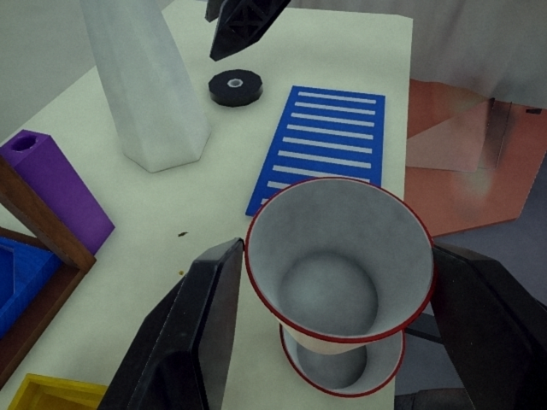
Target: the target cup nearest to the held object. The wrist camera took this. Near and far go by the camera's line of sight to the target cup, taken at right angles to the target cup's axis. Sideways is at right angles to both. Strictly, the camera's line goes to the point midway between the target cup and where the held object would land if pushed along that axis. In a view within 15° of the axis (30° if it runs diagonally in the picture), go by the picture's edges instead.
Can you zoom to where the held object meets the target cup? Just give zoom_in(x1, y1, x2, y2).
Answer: zoom_in(170, 180, 400, 410)
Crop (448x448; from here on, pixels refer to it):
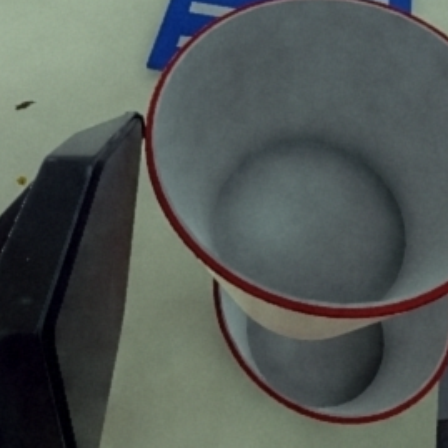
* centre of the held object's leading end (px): (302, 250)
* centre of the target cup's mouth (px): (333, 285)
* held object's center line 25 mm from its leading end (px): (312, 198)
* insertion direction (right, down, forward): [0.02, 0.63, 0.78]
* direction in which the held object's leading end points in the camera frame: [0.06, 0.62, 0.78]
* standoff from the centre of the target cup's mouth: 13.9 mm
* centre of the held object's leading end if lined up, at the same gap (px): (342, 262)
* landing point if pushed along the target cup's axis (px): (296, 273)
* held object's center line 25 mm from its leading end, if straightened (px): (316, 197)
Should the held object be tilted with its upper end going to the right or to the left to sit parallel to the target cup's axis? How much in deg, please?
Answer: 1.4 degrees right
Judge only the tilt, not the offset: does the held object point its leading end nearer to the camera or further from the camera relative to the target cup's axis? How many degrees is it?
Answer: 1.2 degrees further
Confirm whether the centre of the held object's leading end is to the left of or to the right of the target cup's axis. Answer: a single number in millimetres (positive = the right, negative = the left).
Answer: -8.3
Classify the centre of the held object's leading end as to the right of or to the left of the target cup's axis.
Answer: left
